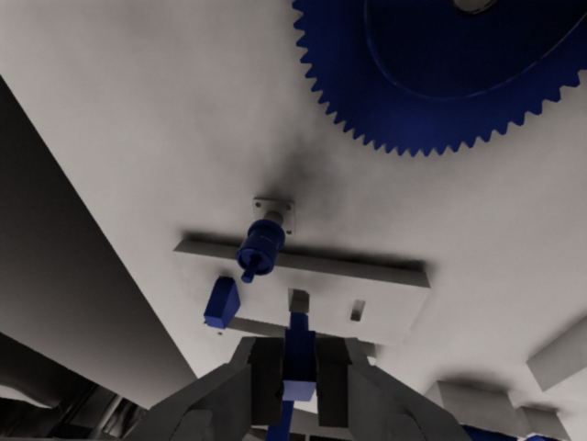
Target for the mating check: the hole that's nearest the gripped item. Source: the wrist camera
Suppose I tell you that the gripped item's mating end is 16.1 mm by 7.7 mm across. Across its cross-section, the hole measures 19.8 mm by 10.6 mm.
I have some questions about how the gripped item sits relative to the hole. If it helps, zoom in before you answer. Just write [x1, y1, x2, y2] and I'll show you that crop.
[210, 260, 370, 420]
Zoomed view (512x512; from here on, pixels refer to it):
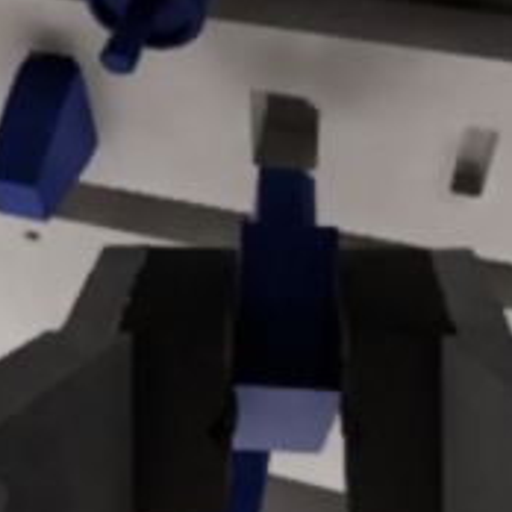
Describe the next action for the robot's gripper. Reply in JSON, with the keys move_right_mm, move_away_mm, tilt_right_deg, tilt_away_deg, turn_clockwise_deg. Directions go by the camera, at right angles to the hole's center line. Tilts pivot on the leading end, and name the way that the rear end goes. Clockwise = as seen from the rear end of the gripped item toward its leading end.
{"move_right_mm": -1.6, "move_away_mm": 4.5, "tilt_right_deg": -10, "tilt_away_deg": 0, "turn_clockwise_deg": -6}
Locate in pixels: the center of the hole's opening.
[284, 135]
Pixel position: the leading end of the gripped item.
[282, 200]
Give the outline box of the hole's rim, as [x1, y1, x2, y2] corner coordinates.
[250, 91, 318, 173]
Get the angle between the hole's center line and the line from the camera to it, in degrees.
56 degrees
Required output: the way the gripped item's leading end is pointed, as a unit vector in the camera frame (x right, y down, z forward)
[0.02, -0.60, 0.80]
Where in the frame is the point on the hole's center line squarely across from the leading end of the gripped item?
[267, 214]
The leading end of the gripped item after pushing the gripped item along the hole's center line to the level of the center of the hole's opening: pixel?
[298, 121]
